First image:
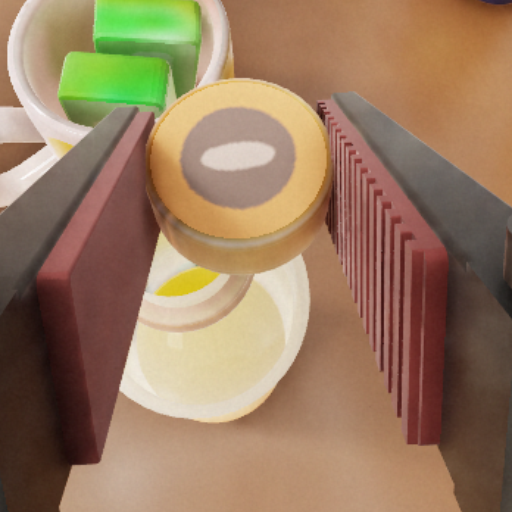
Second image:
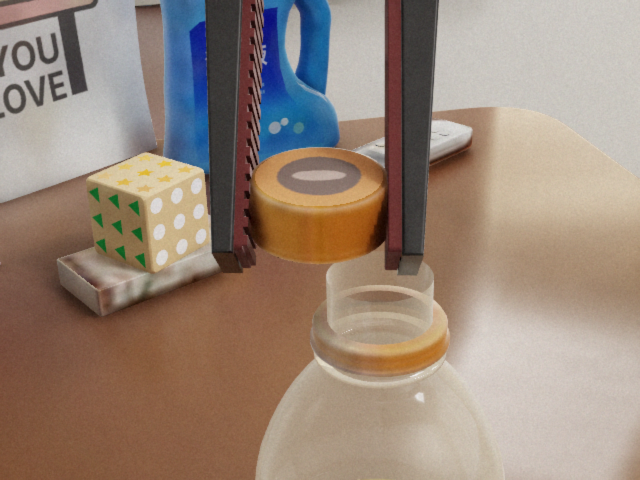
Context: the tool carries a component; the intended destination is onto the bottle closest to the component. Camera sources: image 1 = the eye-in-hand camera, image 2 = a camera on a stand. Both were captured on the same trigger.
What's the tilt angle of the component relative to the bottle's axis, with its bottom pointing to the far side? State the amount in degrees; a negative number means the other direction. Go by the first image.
-4.6
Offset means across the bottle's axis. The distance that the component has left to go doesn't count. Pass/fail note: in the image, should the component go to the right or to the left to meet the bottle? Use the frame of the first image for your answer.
To the left
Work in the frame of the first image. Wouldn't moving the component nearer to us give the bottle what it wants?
Yes
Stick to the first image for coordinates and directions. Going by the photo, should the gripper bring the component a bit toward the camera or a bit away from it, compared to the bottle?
A bit toward the camera, 1 mm.
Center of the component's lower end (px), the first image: (240, 190)
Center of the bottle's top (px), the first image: (177, 248)
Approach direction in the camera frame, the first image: [0.02, 0.36, 0.93]
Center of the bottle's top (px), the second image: (379, 316)
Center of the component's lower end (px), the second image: (319, 227)
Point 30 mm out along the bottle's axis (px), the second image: (380, 205)
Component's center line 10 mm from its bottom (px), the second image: (319, 189)
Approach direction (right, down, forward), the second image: [0.02, 0.90, 0.44]
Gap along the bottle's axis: 26 mm
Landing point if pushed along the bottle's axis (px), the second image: (322, 322)
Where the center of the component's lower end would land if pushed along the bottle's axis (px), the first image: (241, 231)
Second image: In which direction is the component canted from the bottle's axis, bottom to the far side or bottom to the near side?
Far side
